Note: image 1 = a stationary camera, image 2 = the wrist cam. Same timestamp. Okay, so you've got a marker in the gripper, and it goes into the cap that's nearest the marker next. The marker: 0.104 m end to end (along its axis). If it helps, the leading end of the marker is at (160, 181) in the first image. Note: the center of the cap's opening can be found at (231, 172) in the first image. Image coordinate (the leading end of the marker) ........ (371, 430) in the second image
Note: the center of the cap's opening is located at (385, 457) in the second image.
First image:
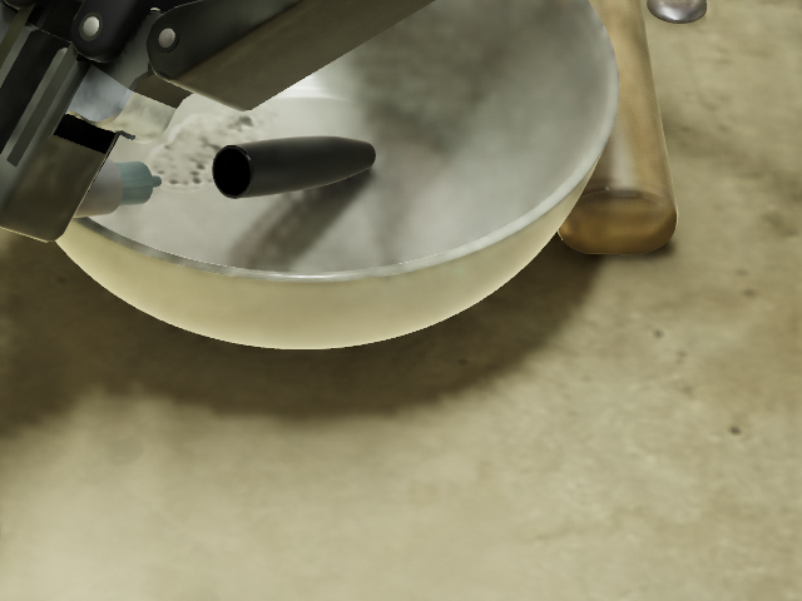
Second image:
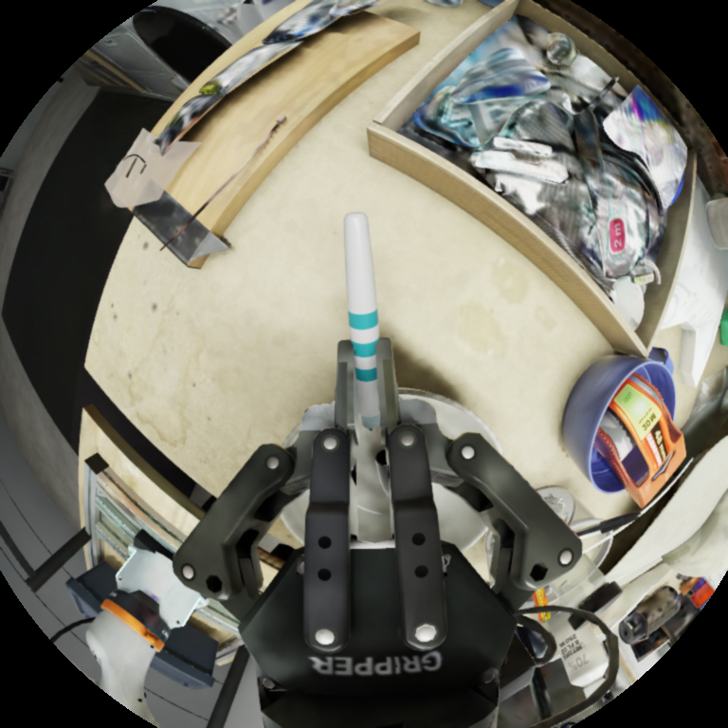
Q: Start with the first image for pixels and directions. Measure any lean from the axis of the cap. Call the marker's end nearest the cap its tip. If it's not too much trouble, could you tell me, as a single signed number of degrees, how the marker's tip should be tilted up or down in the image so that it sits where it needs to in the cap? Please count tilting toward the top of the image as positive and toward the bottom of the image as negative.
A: +2°
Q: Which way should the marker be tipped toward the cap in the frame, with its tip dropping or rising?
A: rising
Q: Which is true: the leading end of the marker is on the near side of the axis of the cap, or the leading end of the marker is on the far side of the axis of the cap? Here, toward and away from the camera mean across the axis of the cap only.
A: Near side
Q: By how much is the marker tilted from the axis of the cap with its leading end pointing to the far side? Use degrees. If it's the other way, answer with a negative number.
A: -4
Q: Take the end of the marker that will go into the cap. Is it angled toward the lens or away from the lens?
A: Toward the lens
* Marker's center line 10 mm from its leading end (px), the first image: (126, 184)
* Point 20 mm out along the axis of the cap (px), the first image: (173, 179)
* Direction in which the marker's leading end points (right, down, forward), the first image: [0.65, -0.09, 0.75]
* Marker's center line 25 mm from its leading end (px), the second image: (368, 394)
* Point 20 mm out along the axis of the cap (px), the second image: (381, 437)
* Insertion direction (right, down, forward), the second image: [0.15, 0.78, 0.60]
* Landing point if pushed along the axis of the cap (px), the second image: (378, 461)
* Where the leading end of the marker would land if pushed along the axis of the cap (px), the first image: (249, 169)
